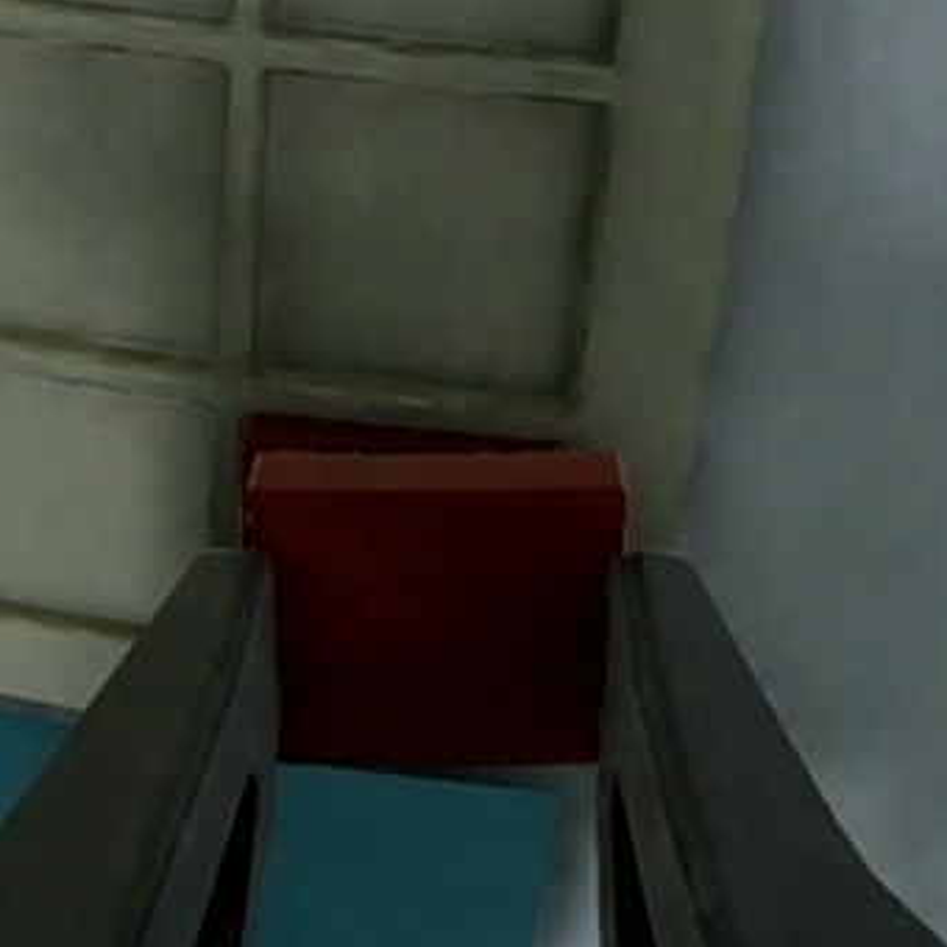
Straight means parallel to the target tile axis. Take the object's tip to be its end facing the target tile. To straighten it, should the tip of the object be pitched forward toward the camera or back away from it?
The tip should be pitched forward toward the camera.

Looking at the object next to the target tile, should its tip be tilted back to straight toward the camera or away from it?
Its tip should be tilted back toward the camera.

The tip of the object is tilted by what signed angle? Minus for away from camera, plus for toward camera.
-2°

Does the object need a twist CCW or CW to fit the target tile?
It needs a 5° twist CW.

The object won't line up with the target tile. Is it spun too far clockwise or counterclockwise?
It's spun 5° too far counterclockwise.

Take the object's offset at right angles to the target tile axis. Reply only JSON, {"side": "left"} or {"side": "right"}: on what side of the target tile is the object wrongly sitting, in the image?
{"side": "right"}

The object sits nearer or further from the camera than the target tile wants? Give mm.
Nearer, 7 mm.

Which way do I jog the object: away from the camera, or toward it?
away

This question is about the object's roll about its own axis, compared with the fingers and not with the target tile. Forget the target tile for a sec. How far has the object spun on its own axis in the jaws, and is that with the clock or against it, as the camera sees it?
2 degrees against the clock

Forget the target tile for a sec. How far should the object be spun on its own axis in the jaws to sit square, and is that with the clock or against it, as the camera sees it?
2 degrees with the clock
